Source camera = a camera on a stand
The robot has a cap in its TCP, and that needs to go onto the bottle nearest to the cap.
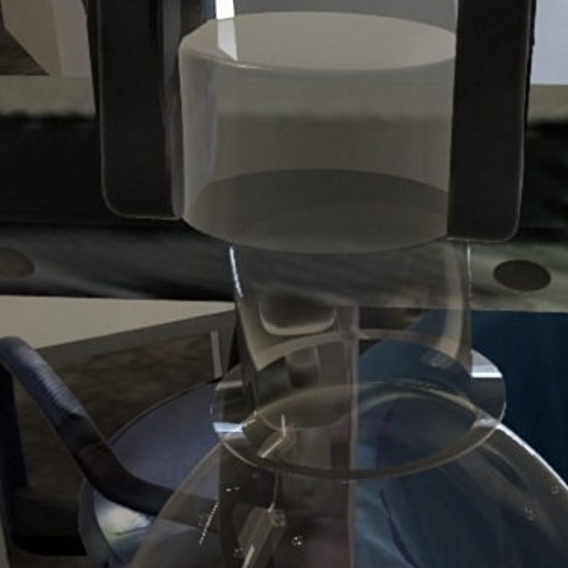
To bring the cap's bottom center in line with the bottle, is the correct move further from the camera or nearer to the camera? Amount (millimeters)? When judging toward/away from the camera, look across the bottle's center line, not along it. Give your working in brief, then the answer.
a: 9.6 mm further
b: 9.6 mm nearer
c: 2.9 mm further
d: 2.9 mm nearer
Bottom at (324, 207), bottle at (359, 389)
Gap along the axis ≈ 23.2 mm
Pushed straight on, it lands at (337, 402)
Its miss has a component of 12.1 px nearer to the camera
Scale that way ≈ 4.21 px/mm
Offset = 12.1 / 4.21 = 2.9 mm
Answer: c

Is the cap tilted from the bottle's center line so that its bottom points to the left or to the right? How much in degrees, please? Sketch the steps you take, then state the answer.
Bottom at (324, 207)
10 mm back along its center line: (325, 113)
If it were straight, that would be at (318, 115)
The difference has a component of 6.8 px to the right
At about 9.9 px/mm, that's 6.8 / 9.9 = 0.7 mm
Its top leans asin(0.7 / 10) = 4° that way, so its bottom points to the left
Answer: 4° left

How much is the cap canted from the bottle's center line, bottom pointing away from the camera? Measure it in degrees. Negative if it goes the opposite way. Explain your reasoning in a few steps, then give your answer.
If it were straight, the cap would be seen about 69° from end-on
It's seen about 73° from end-on
Its top leans 73 - 69 = 4° further from the camera, so its bottom points nearer to the camera
Answer: -4
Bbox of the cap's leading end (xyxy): [179, 168, 465, 253]
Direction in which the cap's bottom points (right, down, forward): [-0.06, 0.93, 0.37]
